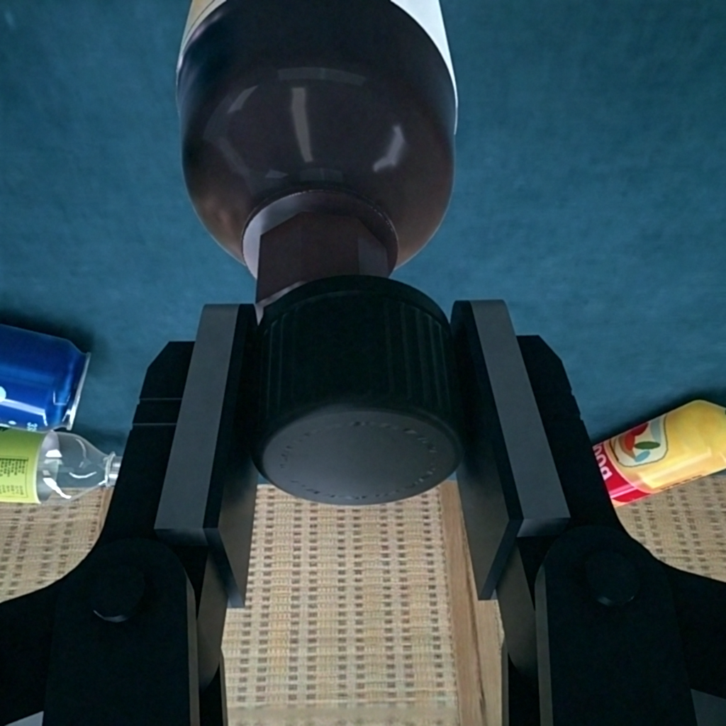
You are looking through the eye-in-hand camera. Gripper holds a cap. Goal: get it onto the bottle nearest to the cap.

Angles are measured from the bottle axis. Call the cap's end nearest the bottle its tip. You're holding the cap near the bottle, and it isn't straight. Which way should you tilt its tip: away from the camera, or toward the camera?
toward
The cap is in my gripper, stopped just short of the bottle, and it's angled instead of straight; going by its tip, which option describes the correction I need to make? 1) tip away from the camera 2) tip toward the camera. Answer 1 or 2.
2
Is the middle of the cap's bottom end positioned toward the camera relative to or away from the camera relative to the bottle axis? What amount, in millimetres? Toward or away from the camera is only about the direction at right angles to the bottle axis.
toward, 11 mm
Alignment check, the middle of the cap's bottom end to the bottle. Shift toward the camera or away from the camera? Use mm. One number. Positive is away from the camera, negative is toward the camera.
11
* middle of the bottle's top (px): [321, 328]
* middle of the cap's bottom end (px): [354, 346]
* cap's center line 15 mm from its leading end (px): [358, 432]
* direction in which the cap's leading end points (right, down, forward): [-0.04, -0.80, 0.59]
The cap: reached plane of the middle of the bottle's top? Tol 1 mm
no
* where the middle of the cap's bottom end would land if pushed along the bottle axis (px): [352, 285]
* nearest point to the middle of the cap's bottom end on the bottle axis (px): [320, 385]
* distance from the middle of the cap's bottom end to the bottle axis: 13 mm
